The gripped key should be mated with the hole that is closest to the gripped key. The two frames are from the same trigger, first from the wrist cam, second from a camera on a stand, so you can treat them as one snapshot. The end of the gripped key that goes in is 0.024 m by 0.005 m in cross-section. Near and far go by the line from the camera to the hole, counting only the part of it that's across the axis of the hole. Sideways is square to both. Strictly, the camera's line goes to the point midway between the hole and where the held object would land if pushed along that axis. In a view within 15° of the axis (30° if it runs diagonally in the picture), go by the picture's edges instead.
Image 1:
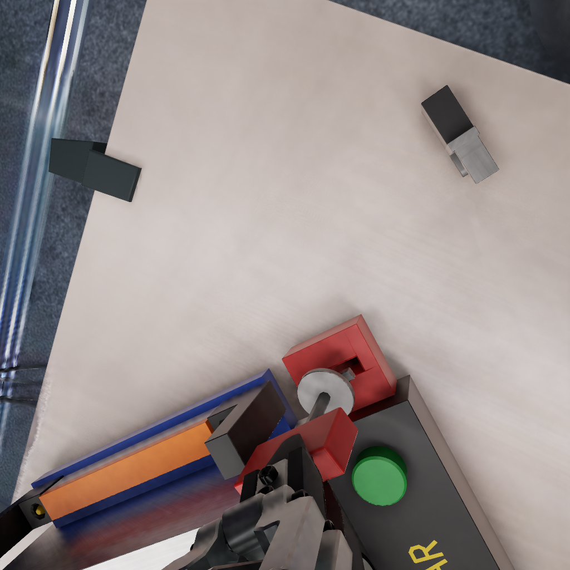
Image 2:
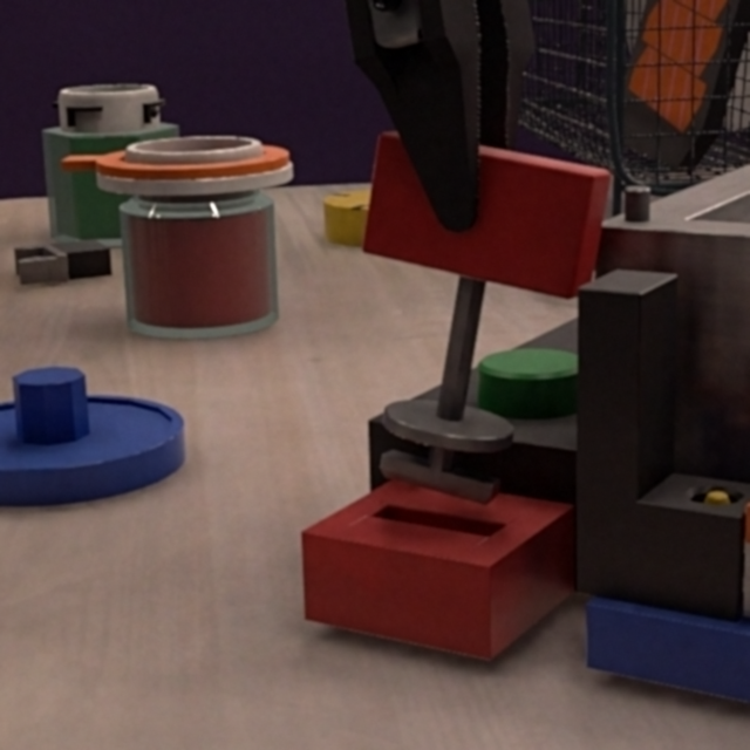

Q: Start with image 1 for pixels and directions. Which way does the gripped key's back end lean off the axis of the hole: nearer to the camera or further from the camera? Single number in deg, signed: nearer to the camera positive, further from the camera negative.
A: -10.4

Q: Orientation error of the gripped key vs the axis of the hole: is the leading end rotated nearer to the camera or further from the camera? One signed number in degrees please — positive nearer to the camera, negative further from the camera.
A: 10.4

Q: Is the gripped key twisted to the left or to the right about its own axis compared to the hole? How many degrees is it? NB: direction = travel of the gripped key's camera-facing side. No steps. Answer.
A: 5.9 degrees left

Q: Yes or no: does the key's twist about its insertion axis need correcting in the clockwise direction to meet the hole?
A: Yes

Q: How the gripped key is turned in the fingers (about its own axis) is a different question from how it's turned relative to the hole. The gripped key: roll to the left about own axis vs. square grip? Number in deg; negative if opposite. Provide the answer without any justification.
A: 7.2

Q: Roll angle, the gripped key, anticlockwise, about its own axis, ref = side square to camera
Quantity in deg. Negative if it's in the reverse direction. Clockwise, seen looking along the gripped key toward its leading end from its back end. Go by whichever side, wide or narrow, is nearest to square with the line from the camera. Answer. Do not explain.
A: -32.1
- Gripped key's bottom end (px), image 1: (333, 379)
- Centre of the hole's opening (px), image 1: (335, 374)
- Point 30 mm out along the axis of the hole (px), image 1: (323, 400)
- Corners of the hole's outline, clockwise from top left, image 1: (307, 378), (356, 356), (364, 370), (315, 391)
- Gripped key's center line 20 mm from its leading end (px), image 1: (321, 403)
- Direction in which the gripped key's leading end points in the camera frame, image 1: [0.33, -0.35, 0.88]
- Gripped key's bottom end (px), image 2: (437, 490)
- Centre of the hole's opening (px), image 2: (436, 519)
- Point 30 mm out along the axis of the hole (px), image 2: (434, 374)
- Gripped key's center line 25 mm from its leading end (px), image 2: (457, 369)
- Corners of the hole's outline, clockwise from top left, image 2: (369, 515), (388, 504), (506, 523), (488, 536)
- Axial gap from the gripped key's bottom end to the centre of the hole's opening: 6.2 mm
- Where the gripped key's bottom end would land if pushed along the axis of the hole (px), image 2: (437, 519)
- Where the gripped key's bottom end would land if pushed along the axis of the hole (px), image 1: (335, 374)
